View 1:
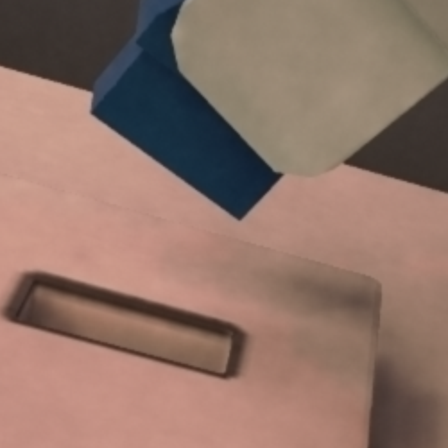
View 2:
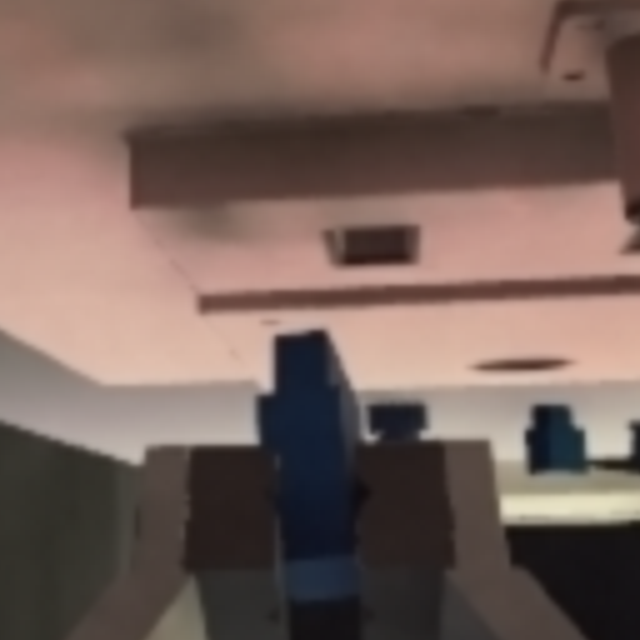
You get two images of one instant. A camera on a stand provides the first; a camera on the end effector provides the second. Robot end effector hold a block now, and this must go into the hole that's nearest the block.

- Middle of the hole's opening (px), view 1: [128, 324]
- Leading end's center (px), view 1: [168, 153]
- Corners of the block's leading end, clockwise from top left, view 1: [93, 81], [240, 188], [241, 222], [89, 114]
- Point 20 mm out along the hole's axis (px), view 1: [172, 132]
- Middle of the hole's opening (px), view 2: [374, 247]
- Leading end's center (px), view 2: [318, 373]
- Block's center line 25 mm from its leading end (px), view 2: [324, 572]
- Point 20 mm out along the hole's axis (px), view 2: [383, 415]
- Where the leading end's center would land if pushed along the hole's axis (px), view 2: [313, 251]
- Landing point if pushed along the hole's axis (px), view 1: [136, 289]
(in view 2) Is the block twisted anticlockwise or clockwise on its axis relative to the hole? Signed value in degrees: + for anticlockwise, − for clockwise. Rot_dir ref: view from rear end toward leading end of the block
10
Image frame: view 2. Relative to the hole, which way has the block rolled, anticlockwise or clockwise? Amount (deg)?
Anticlockwise, 10°
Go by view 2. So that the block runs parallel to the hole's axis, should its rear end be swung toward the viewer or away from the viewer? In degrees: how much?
Away, 26°
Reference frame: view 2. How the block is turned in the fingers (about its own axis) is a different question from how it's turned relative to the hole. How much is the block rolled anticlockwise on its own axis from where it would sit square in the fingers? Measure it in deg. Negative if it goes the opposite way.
12
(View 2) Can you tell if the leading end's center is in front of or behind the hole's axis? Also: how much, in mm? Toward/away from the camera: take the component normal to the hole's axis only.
Behind, 0.6 mm
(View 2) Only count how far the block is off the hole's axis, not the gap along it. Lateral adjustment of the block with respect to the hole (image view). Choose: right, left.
Right
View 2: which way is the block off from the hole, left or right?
left
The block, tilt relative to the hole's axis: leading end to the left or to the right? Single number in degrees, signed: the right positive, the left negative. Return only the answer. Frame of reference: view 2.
0
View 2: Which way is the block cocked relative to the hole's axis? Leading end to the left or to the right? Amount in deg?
0°
